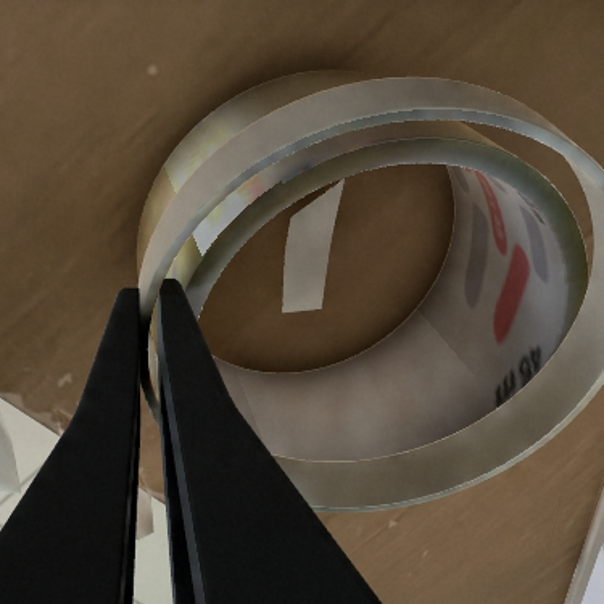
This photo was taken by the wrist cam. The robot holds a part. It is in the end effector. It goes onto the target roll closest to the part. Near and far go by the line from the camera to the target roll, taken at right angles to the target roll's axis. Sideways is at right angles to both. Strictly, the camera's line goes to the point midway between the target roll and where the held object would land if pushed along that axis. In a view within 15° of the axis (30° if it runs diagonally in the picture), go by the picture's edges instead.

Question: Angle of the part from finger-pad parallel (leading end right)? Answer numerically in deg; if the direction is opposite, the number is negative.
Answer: 1
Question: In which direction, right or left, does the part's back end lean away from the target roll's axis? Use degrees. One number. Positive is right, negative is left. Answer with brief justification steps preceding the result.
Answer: Leading end at [368, 307]
10 mm back along its center line: [382, 340]
If it were straight, that would be at [390, 336]
The difference has a component of 8.5 px left
At about 5.9 px/mm, that's 8.5 / 5.9 = 1.4 mm
Its back end leans asin(1.4 / 10) = 8° that way, so its leading end points right
Answer: -8
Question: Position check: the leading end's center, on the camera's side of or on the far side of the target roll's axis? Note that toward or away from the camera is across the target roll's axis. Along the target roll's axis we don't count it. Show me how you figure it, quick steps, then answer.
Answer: Leading end at [368, 307], target roll at [382, 351]
Gap along the axis ≈ 6.8 mm
Pushed straight on, it lands at [355, 289]
Its miss has a component of 66.8 px towards the camera
Scale that way ≈ 3.98 px/mm
Offset = 66.8 / 3.98 = 16.8 mm
Answer: camera's side
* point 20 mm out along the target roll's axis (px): [425, 412]
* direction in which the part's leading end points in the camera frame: [-0.05, -0.58, 0.82]
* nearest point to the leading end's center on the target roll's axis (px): [395, 370]
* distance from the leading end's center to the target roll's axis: 17.0 mm
